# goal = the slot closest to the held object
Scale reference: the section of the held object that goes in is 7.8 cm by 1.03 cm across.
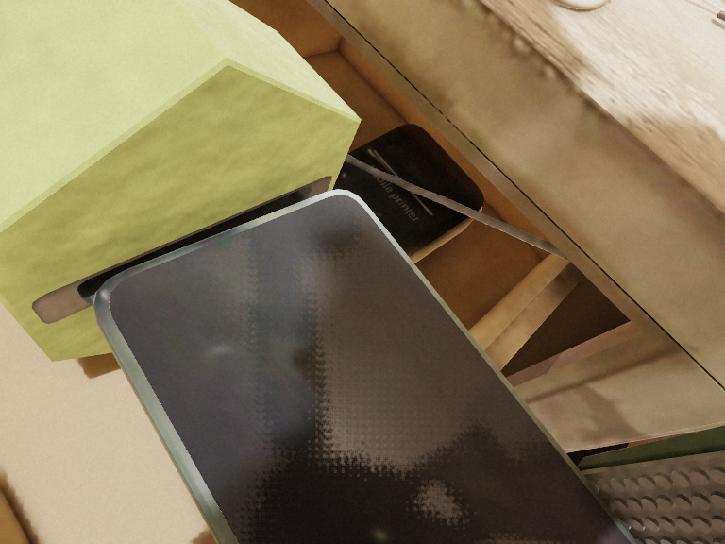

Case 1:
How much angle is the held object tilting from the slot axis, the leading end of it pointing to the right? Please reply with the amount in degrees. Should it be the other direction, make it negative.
4
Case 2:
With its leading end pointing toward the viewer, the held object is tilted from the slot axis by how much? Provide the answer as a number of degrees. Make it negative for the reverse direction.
-1
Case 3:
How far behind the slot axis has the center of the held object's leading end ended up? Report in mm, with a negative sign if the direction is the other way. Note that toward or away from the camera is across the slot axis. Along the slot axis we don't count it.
-18.8
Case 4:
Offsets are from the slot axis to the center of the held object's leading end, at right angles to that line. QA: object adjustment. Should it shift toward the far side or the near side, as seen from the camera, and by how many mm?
Far side, 18.8 mm
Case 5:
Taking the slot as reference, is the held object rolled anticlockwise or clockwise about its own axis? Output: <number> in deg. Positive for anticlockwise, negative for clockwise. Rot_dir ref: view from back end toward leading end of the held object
1
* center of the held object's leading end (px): [238, 232]
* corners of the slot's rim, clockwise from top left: [74, 285], [313, 184], [305, 205], [84, 305]
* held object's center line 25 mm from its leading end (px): [288, 303]
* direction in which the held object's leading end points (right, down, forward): [-0.59, -0.77, 0.23]
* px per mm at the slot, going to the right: 3.2
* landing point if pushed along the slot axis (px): [212, 199]
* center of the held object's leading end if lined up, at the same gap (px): [237, 266]
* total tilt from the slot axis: 4 degrees
